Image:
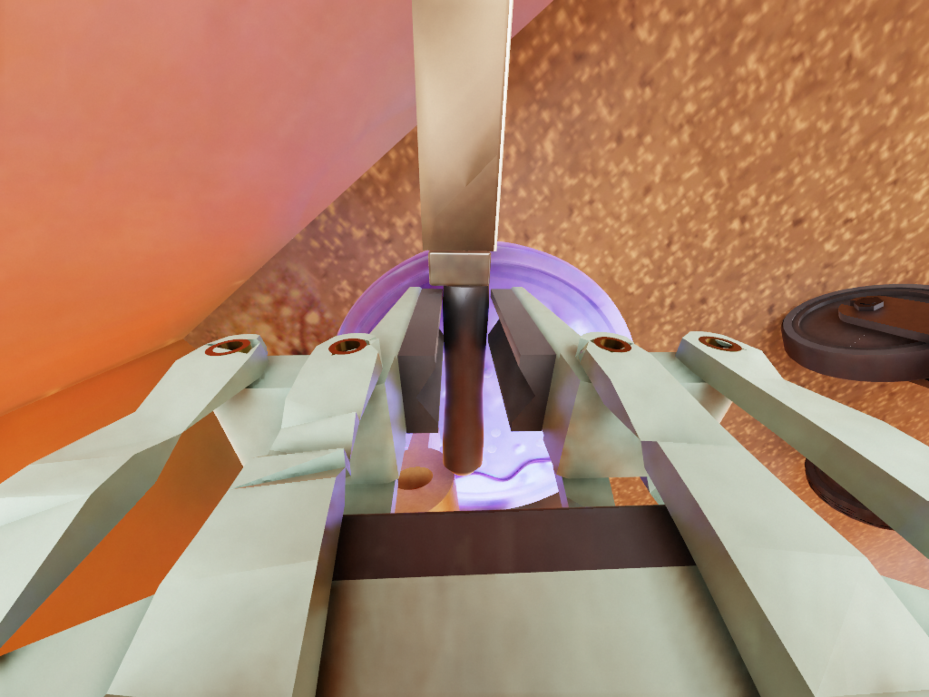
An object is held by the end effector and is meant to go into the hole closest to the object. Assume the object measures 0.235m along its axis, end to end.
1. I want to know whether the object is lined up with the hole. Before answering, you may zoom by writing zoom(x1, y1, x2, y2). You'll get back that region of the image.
zoom(370, 360, 580, 570)
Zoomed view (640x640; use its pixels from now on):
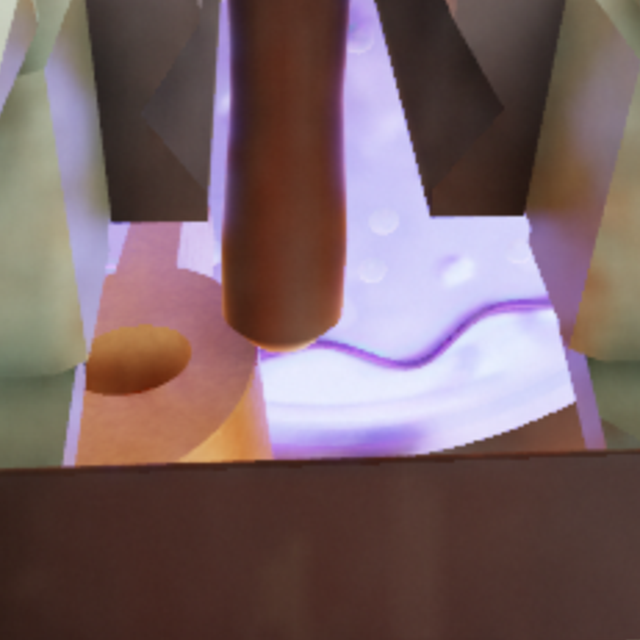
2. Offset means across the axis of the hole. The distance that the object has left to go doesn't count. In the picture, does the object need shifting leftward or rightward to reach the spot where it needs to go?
It needs shifting leftward.
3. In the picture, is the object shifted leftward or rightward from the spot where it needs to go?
It's shifted rightward.
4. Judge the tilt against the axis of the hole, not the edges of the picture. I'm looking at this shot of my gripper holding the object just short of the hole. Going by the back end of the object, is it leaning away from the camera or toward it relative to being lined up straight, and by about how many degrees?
Toward the camera, 4.0°
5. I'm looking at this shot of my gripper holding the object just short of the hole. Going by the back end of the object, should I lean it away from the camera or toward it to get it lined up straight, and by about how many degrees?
Away from the camera, 4.0°
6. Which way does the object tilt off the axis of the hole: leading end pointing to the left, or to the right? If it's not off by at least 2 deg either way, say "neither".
Left
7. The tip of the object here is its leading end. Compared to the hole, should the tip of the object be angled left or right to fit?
Right.
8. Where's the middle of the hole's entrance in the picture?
(131, 358)
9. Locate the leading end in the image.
(282, 337)
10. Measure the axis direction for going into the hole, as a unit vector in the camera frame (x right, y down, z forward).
[0.08, 0.91, 0.42]
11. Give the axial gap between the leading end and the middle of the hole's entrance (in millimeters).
2.6
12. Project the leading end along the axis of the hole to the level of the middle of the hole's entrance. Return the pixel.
(283, 348)
